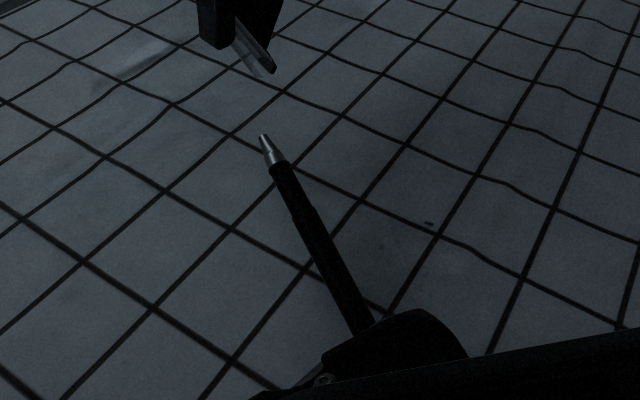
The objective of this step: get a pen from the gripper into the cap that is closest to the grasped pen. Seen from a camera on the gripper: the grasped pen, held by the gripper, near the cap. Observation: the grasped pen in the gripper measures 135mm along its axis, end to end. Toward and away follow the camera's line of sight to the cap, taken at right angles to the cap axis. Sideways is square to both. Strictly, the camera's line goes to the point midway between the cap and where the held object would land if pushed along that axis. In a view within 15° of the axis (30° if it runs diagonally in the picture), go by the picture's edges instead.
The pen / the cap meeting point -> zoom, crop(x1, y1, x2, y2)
crop(120, 30, 350, 260)
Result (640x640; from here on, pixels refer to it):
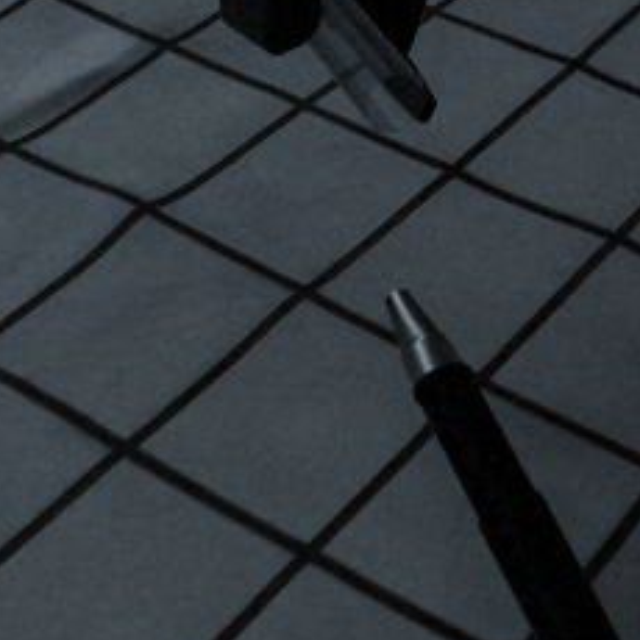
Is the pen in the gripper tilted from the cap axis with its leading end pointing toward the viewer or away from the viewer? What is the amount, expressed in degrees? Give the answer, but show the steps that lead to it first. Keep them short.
If it were straight, the pen would be seen about 45° from end-on
It's seen about 57° from end-on
Its back end leans 57 - 45 = 12° away from the viewer, so its leading end points toward the viewer
So: 12 deg toward
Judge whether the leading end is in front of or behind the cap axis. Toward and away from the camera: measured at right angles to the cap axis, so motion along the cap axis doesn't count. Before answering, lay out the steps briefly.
Leading end at [396, 296], cap at [395, 103]
Gap along the axis ≈ 20.5 mm
Pushed straight in, it lands at [339, 214]
Its miss has a component of 54.2 px away from the viewer
Scale that way ≈ 5.46 px/mm
Offset = 54.2 / 5.46 = 9.9 mm
So: behind
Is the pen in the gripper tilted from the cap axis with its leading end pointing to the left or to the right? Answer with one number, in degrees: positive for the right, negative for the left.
7
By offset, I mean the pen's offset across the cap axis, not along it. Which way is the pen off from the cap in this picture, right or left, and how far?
Left, 16.1 mm
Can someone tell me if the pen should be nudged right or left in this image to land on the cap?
It should be nudged right.
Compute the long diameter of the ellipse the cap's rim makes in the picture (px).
64
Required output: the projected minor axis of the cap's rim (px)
51
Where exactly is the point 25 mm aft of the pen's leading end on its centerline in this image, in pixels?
[472, 438]
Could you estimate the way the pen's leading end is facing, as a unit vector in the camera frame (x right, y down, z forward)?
[-0.44, -0.80, 0.40]
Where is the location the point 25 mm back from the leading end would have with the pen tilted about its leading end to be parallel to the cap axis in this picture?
[476, 410]
